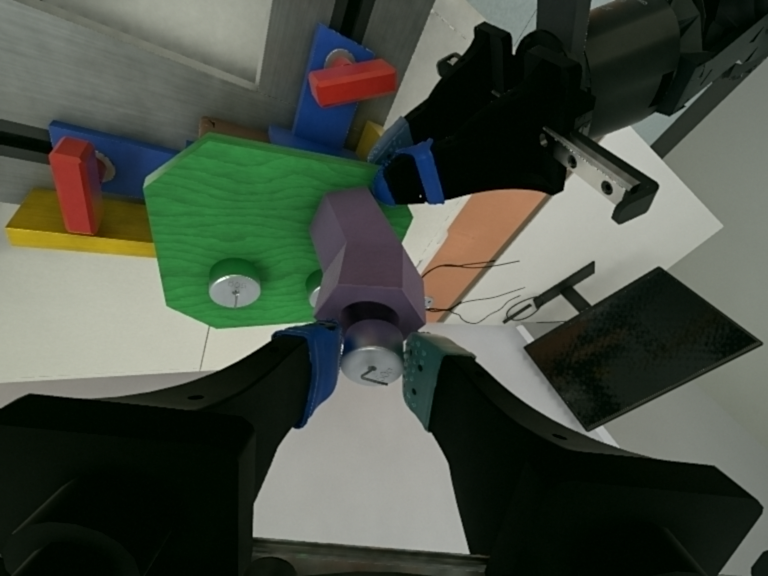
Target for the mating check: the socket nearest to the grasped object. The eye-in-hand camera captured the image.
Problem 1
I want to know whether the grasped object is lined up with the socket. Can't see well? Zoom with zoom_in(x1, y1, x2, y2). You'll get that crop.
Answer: zoom_in(310, 290, 440, 420)
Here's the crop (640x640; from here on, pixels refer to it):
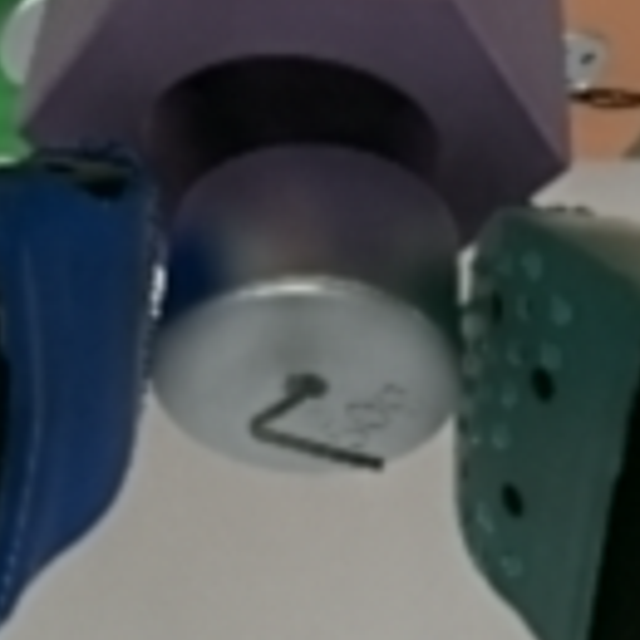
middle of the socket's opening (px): (292, 153)
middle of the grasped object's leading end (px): (315, 243)
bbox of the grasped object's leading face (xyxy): [171, 139, 459, 335]
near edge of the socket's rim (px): (299, 54)
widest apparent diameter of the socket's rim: 302 px
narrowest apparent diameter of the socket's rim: 183 px
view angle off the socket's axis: 53°
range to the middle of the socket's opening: 12.6 cm
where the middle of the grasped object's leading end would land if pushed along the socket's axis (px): (319, 199)
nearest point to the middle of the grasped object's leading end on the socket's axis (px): (287, 197)
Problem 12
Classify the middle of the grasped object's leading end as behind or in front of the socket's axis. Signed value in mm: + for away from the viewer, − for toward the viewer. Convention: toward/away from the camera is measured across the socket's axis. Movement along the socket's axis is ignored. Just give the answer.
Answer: 6.3
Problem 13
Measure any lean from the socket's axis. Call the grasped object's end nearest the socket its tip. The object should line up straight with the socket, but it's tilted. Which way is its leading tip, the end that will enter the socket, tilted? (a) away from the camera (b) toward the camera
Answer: a
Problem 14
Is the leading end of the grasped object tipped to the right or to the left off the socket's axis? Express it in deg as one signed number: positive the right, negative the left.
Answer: 0
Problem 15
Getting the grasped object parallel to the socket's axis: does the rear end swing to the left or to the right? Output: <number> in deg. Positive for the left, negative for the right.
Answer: 0
